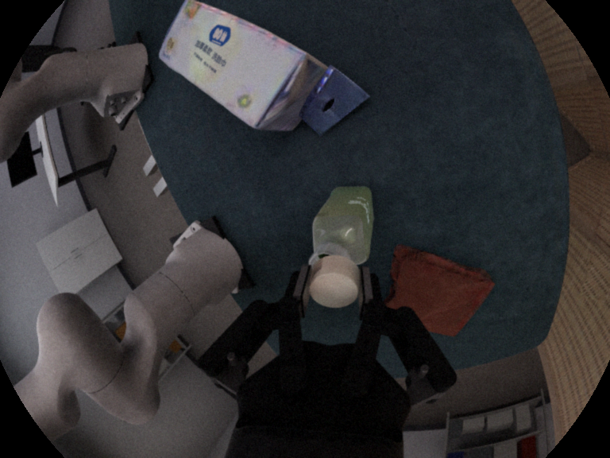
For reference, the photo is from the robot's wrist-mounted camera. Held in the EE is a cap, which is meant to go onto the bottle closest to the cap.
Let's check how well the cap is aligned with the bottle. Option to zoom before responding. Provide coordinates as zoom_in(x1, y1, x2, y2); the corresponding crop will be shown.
zoom_in(280, 230, 390, 340)
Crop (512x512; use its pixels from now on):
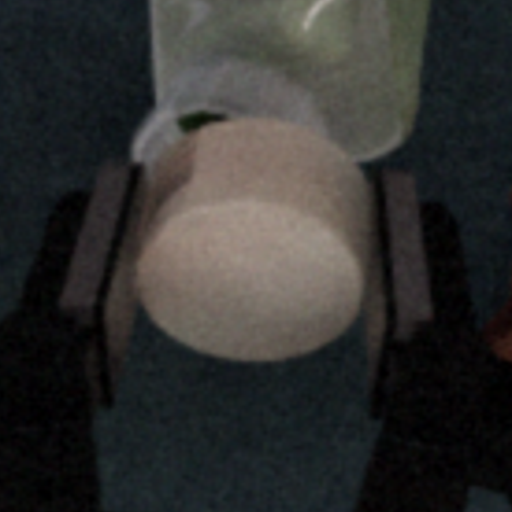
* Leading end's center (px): (257, 206)
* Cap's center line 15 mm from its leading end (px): (251, 268)
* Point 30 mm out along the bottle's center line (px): (163, 294)
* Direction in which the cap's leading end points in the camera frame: [0.17, -0.51, 0.84]
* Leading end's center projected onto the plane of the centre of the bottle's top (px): (263, 193)
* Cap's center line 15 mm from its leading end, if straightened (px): (233, 261)
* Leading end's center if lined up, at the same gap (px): (212, 196)

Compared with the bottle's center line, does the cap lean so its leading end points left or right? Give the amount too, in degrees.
11° left

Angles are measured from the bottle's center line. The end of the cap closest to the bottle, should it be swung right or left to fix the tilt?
It should be swung right.
